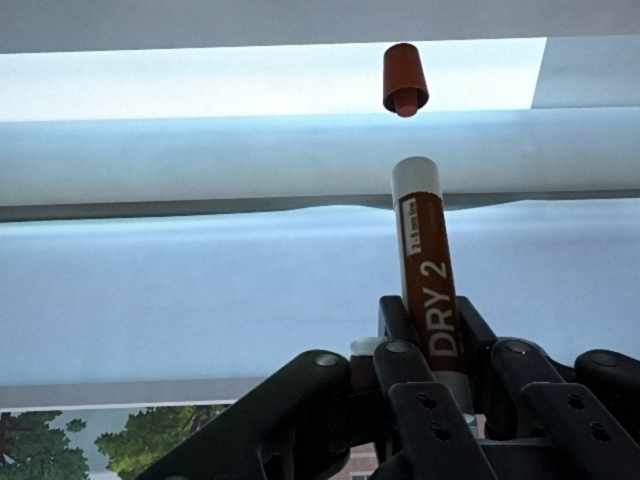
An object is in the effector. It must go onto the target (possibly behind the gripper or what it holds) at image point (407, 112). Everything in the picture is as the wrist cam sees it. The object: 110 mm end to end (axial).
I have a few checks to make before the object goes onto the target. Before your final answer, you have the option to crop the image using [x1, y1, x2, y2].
[340, 60, 540, 260]
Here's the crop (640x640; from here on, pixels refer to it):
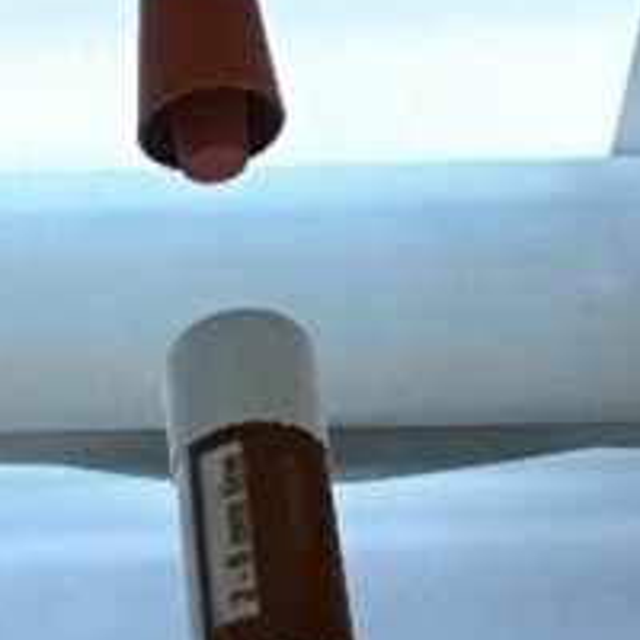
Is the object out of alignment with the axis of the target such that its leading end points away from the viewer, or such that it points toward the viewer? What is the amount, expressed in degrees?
away, 14 degrees
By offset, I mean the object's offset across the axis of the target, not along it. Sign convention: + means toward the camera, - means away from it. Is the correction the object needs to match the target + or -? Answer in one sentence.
The correction is -.
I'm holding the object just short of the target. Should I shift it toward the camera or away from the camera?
I should shift it away from the camera.
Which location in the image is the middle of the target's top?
(215, 166)
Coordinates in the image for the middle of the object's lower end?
(237, 356)
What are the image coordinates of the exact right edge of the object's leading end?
(314, 345)
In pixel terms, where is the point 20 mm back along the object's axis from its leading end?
(254, 492)
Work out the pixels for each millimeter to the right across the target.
8.1
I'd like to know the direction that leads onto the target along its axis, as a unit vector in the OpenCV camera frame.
[-0.04, -0.94, 0.34]
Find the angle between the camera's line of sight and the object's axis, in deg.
49 degrees
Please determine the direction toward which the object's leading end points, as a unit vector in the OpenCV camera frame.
[0.01, -0.83, 0.55]
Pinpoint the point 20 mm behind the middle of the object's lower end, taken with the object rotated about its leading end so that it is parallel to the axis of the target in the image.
(255, 513)
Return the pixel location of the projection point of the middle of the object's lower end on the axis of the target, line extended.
(238, 370)
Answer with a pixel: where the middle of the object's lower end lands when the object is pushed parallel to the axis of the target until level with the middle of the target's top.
(213, 150)
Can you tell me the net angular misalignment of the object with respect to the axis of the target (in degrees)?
14 degrees
